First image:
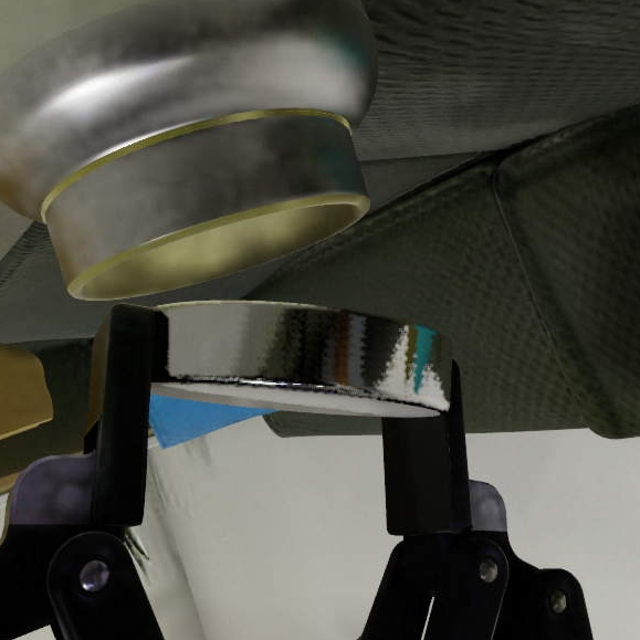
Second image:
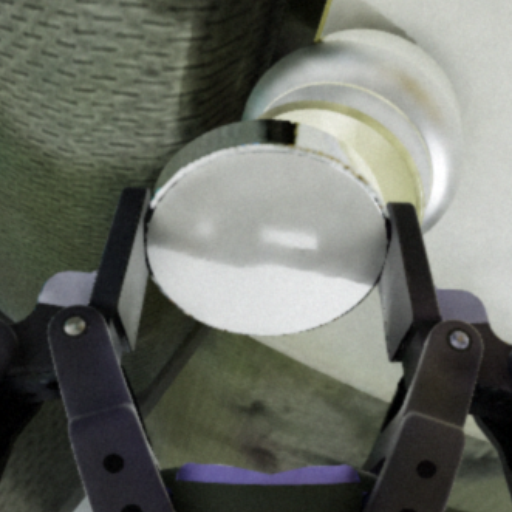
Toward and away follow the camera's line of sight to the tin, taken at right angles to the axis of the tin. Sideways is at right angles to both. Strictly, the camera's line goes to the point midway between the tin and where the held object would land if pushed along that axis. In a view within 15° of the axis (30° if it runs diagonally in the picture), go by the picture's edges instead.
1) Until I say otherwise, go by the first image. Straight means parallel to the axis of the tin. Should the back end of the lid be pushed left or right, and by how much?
Right, 22°

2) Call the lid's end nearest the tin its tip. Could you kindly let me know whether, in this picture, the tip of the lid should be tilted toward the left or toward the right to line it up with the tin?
The tip should be tilted toward the left.

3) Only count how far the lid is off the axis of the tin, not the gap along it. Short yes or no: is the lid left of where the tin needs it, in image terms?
No

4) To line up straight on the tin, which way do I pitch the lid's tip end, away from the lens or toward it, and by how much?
Toward the lens, 9°

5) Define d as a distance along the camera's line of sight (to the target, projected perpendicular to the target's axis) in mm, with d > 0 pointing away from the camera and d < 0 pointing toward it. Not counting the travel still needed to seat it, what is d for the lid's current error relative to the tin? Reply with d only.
4.0

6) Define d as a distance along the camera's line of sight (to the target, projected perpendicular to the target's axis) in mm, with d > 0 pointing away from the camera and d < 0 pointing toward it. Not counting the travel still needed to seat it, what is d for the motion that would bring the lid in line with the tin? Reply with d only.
-4.0
